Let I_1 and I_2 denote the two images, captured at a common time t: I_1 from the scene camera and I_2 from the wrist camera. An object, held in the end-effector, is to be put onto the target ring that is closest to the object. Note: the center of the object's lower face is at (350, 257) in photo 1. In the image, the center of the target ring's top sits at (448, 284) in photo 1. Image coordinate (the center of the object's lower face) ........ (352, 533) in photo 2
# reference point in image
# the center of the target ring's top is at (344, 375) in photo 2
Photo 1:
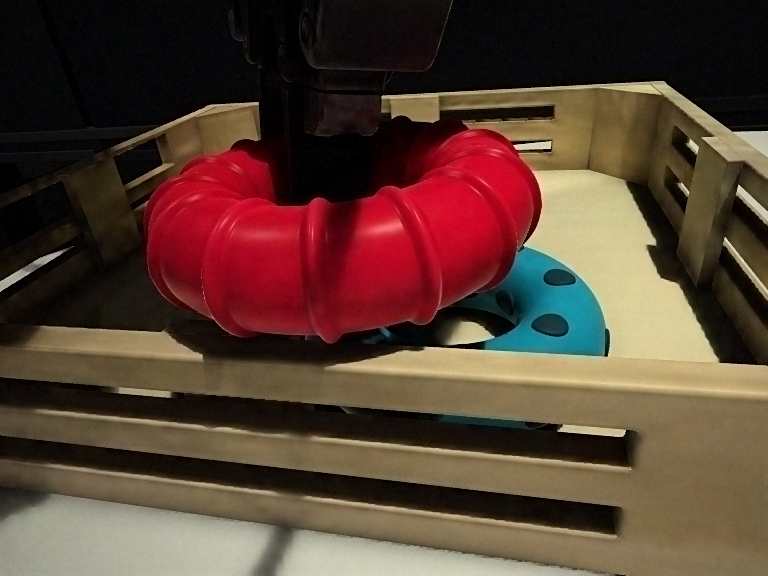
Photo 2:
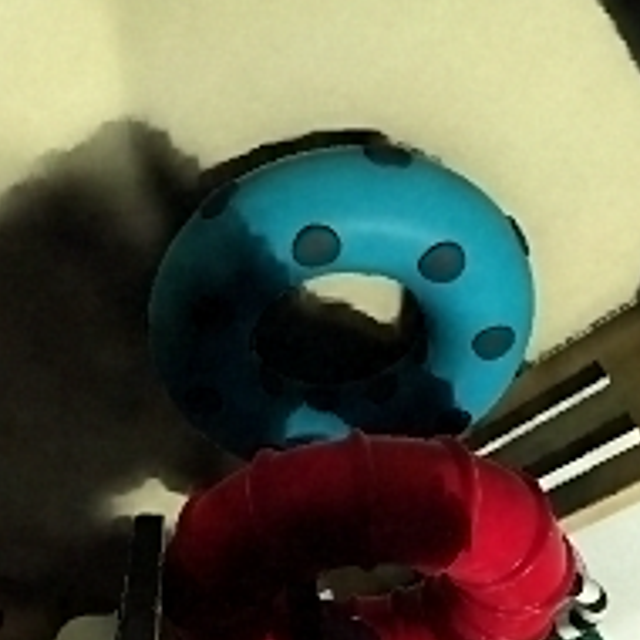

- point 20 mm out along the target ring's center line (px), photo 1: (446, 226)
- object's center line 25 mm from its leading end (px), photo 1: (336, 166)
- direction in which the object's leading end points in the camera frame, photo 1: [0.10, 0.86, 0.49]
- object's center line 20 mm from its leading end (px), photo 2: (362, 606)
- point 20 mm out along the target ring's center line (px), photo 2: (354, 436)
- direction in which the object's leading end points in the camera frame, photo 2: [-0.02, -0.71, 0.70]
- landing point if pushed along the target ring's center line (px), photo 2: (343, 466)
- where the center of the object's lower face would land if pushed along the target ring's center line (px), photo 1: (359, 325)
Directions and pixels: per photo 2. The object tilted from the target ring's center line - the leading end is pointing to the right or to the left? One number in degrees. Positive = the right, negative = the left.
1
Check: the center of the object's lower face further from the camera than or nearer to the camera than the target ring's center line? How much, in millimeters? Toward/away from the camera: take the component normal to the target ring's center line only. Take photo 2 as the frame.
further, 34.2 mm
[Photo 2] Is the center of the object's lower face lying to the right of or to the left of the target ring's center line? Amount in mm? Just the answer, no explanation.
left, 3.9 mm
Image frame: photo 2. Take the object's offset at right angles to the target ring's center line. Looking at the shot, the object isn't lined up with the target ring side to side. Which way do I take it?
Right
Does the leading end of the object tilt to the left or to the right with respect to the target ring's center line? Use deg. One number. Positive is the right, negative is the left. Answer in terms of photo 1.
1
